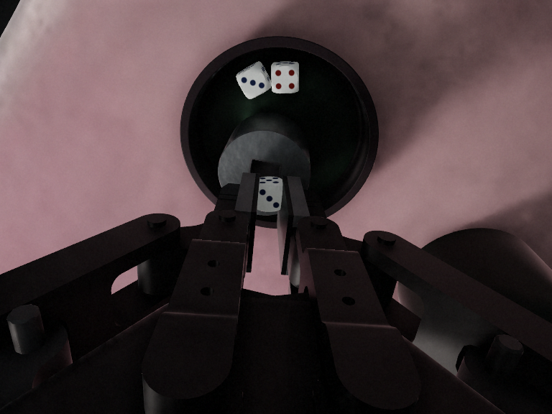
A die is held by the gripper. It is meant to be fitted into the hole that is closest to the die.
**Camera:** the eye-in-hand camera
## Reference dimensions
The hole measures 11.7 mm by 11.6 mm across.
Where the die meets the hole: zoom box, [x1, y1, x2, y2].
[230, 150, 330, 250]
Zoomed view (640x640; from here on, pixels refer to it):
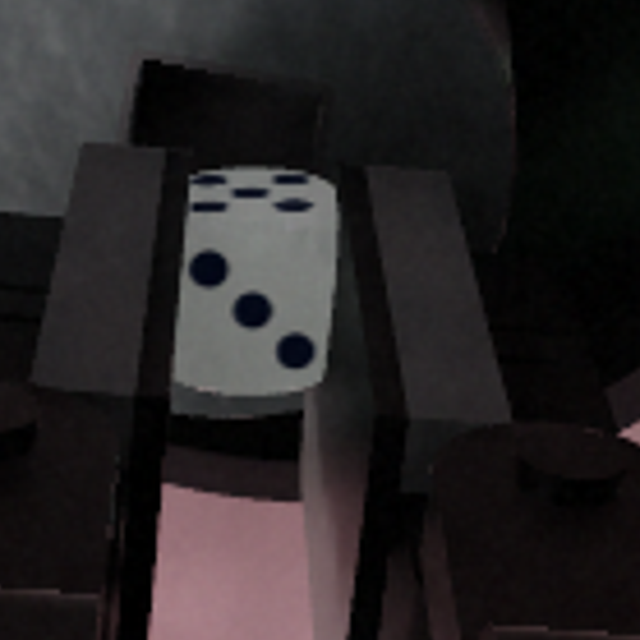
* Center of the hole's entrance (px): (217, 161)
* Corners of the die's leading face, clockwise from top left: (160, 167), (337, 165), (337, 330), (164, 333)
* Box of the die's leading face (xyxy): [160, 165, 337, 333]
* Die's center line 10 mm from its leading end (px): (252, 305)
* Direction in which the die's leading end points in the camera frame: [-0.03, -0.37, 0.93]
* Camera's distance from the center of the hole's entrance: 15.3 cm
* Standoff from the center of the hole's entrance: 2.4 mm
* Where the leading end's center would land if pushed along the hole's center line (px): (252, 233)
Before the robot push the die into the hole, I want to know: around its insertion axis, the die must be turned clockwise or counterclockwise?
Clockwise
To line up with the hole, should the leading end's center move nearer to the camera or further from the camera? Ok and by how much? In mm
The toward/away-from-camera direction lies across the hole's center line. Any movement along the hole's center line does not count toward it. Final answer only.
Nearer, 4.5 mm
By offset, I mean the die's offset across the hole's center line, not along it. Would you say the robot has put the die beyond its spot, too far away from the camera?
Yes
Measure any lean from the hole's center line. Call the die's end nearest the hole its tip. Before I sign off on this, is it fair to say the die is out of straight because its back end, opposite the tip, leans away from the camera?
No
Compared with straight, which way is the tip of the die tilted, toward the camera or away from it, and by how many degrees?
Away from the camera, 7°
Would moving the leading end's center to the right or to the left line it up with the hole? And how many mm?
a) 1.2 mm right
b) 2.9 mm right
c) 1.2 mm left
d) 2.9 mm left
d
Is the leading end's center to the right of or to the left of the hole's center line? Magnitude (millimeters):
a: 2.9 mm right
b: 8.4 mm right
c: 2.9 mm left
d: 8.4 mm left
a
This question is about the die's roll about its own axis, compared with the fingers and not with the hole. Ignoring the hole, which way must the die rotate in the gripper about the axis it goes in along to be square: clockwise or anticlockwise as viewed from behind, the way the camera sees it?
clockwise
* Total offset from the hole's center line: 5.4 mm
